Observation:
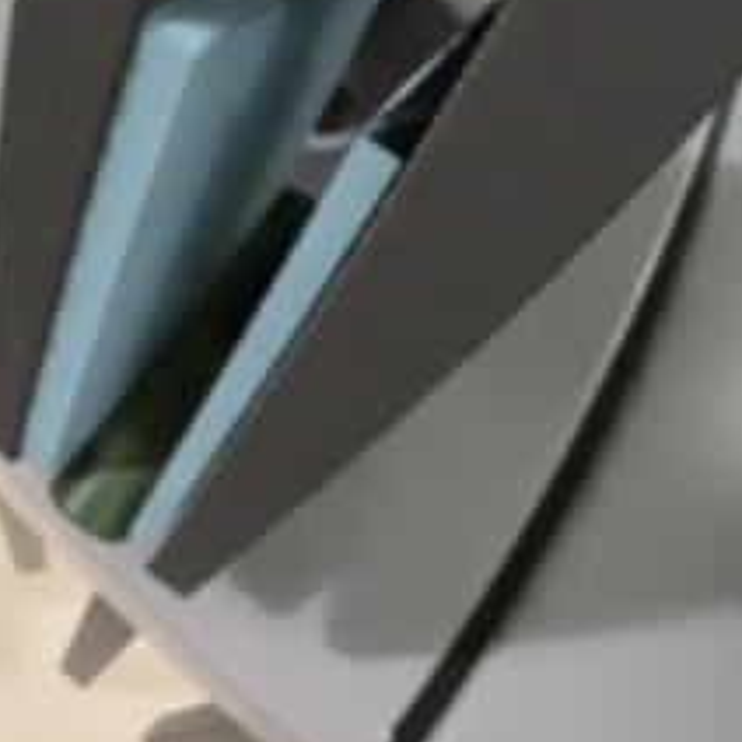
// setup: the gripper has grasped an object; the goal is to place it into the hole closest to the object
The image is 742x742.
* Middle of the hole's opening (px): [310, 110]
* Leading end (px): [318, 208]
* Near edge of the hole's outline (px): [323, 72]
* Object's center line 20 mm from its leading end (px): [184, 385]
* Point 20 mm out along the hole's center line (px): [247, 260]
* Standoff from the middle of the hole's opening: 9 mm
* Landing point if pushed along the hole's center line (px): [340, 147]

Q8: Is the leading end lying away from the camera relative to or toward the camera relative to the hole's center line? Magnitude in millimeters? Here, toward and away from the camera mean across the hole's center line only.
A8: 3 mm away

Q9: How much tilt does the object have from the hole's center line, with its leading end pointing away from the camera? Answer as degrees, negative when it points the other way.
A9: -20

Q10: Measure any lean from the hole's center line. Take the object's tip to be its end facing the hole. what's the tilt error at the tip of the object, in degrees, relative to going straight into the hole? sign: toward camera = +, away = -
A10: +20°

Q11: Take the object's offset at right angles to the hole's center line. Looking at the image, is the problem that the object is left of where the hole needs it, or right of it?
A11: It's right of it.

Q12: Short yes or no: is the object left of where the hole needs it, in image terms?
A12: No
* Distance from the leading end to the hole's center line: 5 mm
